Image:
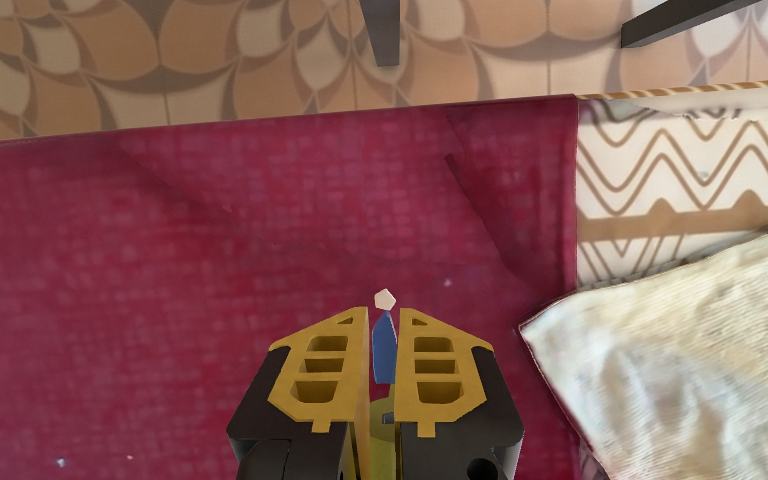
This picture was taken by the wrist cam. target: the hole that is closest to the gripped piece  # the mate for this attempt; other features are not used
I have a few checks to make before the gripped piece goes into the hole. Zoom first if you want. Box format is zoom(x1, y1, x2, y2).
zoom(270, 270, 480, 480)
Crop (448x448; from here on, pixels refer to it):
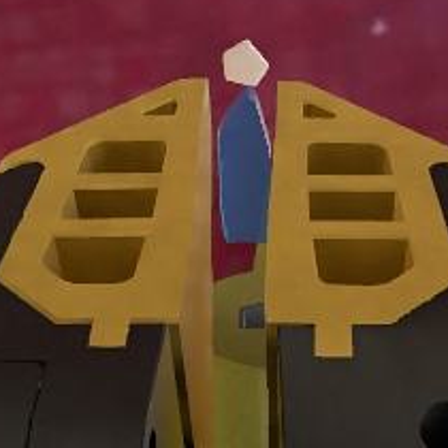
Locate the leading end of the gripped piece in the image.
(248, 237)
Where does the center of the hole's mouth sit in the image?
(280, 314)
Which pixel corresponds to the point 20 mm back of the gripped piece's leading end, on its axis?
(245, 149)
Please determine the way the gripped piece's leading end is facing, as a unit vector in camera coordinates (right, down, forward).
[0.03, 0.83, 0.55]
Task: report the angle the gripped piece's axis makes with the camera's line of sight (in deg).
42
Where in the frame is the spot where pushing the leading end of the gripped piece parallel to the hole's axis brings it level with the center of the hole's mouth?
(250, 332)
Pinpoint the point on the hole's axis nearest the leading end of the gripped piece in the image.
(278, 222)
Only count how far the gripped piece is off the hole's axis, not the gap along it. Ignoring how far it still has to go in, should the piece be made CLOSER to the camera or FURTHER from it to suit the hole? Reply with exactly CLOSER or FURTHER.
FURTHER
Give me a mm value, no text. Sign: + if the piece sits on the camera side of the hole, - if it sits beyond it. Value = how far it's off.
5.7
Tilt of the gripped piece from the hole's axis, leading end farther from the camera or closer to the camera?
Farther
